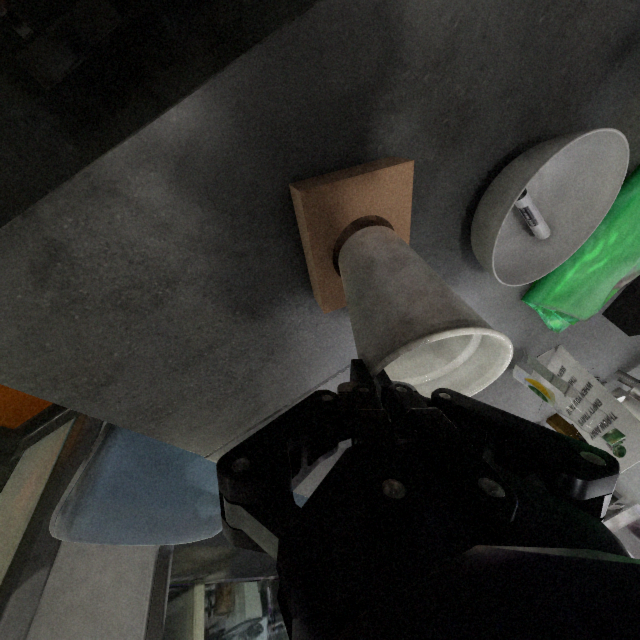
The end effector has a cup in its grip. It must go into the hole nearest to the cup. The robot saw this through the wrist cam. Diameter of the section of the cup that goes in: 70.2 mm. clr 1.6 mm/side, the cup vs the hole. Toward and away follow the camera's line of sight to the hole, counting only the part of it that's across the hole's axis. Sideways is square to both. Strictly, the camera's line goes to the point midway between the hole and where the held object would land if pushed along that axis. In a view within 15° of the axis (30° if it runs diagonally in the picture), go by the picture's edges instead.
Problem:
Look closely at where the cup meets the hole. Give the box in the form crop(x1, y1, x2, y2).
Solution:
crop(290, 160, 600, 470)
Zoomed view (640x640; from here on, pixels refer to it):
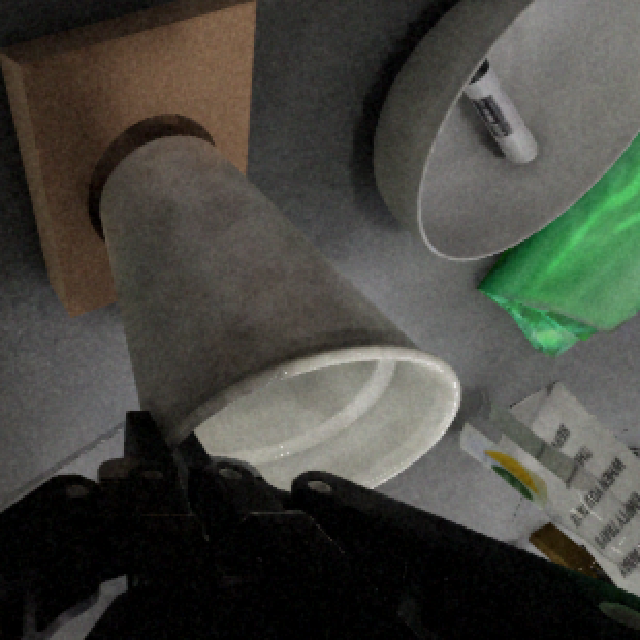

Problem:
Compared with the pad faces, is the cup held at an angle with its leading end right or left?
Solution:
left

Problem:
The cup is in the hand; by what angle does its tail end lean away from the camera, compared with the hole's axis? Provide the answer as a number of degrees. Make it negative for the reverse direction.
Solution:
-3

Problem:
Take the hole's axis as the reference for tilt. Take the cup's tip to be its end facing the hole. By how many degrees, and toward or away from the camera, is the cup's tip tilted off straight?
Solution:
3 degrees, away from the camera.

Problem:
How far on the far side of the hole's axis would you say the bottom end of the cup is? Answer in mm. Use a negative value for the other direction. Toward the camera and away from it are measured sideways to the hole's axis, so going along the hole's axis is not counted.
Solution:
-0.4

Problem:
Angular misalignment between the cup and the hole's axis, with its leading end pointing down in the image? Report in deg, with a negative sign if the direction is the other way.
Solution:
-13
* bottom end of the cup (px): (164, 197)
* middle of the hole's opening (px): (155, 189)
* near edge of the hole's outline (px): (105, 149)
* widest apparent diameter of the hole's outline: 152 px
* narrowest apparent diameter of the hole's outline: 117 px
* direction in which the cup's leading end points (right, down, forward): [-0.14, -0.70, 0.70]
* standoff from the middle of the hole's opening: 10.7 mm
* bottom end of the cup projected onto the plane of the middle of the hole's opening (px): (154, 189)
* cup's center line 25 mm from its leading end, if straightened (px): (190, 218)
